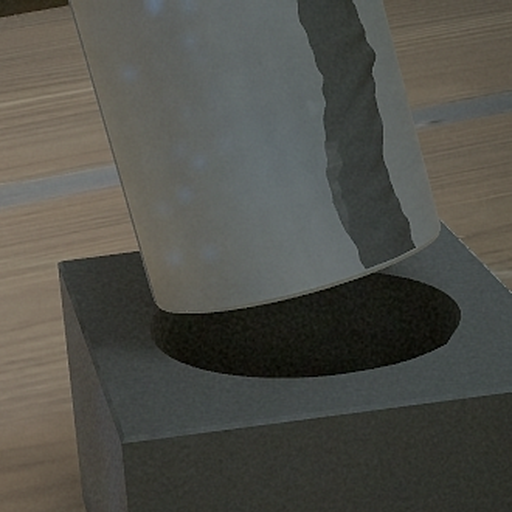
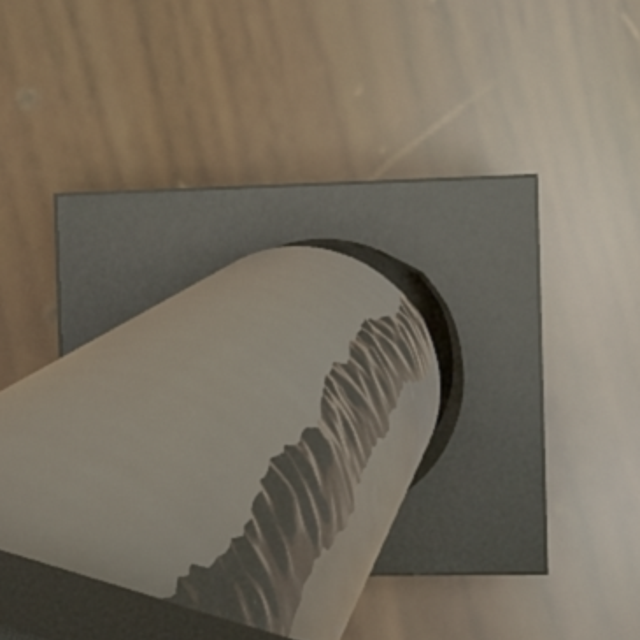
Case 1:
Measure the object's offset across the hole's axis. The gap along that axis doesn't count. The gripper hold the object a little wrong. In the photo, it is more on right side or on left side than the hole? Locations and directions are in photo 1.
Left side
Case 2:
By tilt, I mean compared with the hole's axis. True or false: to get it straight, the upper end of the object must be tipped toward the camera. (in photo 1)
True
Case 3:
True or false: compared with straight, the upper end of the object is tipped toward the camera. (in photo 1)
False
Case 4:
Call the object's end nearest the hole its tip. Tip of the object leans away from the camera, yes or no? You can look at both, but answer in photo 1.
No
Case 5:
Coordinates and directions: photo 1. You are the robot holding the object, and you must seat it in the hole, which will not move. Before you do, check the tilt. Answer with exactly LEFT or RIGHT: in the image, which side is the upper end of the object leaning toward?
LEFT
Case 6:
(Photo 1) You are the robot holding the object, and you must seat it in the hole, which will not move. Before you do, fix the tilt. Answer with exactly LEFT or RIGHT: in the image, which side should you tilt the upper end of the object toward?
RIGHT
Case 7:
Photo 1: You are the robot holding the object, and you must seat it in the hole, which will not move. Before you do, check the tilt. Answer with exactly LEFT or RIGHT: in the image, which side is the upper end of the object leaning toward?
LEFT
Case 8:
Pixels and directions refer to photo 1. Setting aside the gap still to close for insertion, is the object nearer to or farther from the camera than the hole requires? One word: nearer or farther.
farther
